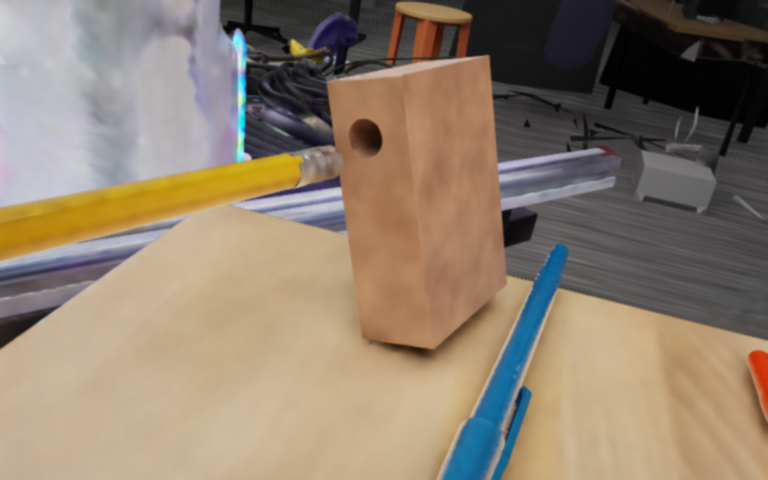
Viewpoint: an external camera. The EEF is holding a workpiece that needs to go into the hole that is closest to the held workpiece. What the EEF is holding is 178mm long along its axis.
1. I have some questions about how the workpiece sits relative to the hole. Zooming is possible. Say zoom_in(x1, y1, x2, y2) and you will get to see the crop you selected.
zoom_in(210, 70, 410, 270)
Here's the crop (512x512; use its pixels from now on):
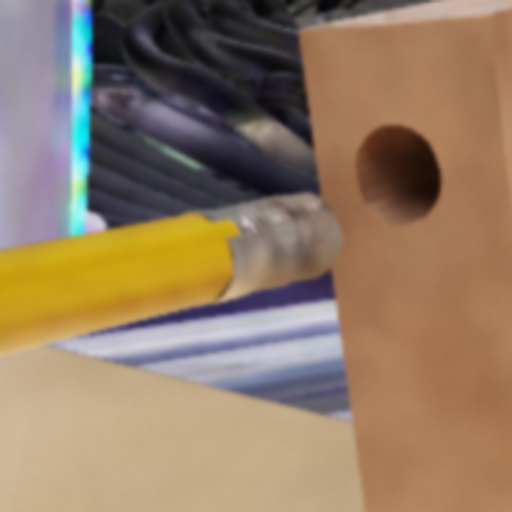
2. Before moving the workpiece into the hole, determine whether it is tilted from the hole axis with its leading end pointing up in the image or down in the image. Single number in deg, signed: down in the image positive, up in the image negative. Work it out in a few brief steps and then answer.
Leading end at [306, 235]
30 mm back along its center line: [74, 287]
If it were straight, that would be at [80, 316]
The difference has a component of 30.1 px up in the image
At about 13.07 px/mm, that's 30.1 / 13.07 = 2.3 mm
Its back end leans asin(2.3 / 30) = 4° that way, so its leading end points down in the image
=> 4
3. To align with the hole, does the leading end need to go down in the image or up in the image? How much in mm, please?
Up, 2.5 mm
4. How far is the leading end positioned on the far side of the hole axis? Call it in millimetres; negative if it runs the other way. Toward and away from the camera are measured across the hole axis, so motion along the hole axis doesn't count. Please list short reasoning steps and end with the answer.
Leading end at [306, 235], hole at [397, 175]
Gap along the axis ≈ 10.0 mm
Pushed straight in, it lands at [367, 213]
Its miss has a component of 40.4 px away from the camera
Scale that way ≈ 8.69 px/mm
Offset = 40.4 / 8.69 = 4.6 mm
=> 4.6
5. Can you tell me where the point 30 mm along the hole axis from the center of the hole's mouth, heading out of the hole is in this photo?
[193, 243]
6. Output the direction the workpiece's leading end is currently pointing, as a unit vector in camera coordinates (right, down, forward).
[0.54, -0.22, 0.82]
